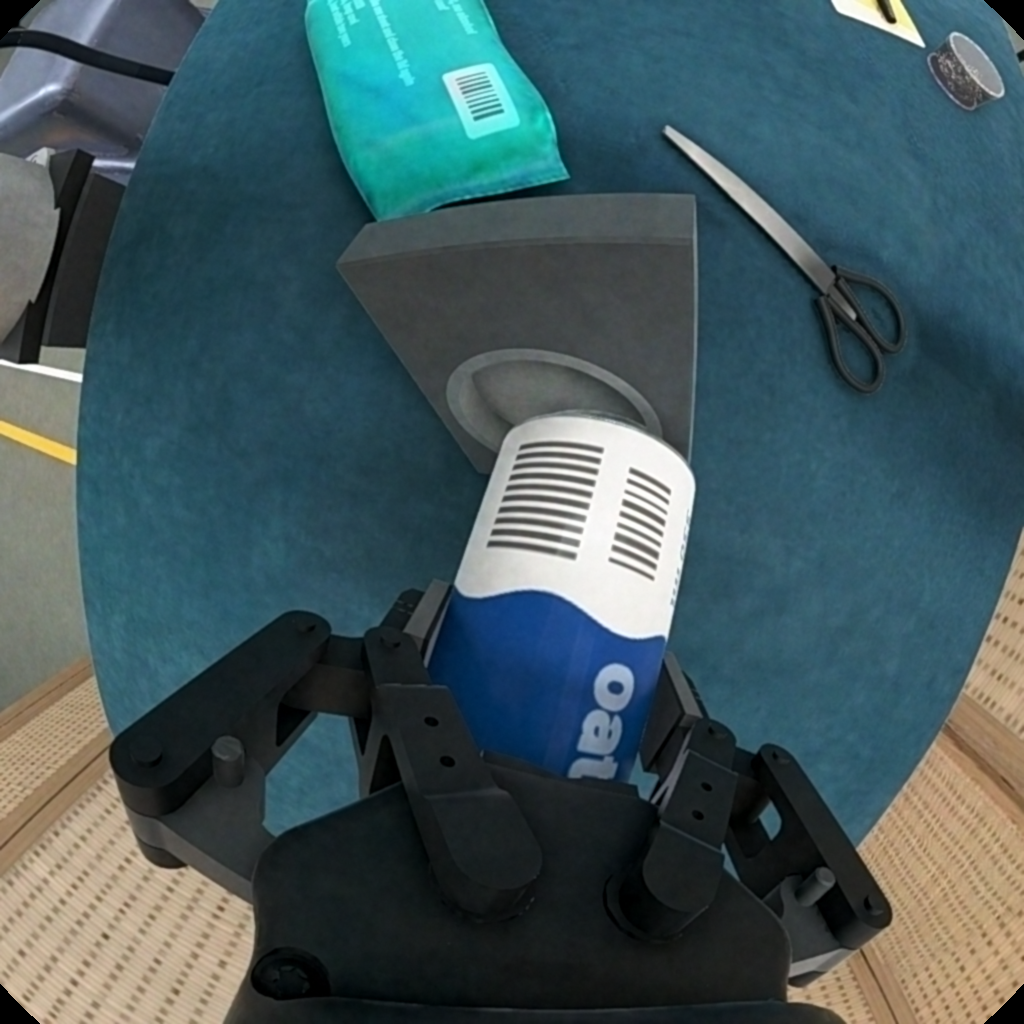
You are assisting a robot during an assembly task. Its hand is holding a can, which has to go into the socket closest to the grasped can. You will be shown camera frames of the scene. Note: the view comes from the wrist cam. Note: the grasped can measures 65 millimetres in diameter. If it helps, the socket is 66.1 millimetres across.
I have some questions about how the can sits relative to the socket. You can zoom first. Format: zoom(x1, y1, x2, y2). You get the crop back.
zoom(340, 290, 890, 840)
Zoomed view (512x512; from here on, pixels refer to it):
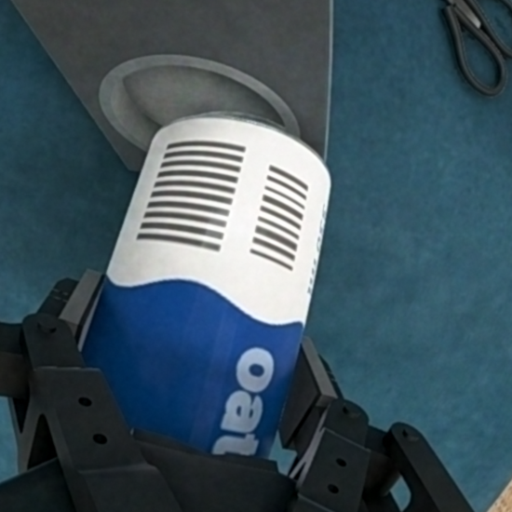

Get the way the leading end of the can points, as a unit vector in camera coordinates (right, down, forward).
[0.29, -0.89, 0.34]

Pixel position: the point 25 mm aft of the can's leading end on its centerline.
(228, 214)

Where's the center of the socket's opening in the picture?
(196, 125)

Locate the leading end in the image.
(244, 152)

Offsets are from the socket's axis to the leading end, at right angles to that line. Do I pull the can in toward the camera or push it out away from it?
Pull it in toward the camera, 1.7 mm.

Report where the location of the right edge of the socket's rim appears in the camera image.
(283, 148)

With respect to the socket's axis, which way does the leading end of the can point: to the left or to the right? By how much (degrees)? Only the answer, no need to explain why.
1° right

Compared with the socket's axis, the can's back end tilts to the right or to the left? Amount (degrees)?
1° left

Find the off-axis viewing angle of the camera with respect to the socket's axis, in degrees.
59

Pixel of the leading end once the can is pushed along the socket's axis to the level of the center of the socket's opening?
(246, 140)
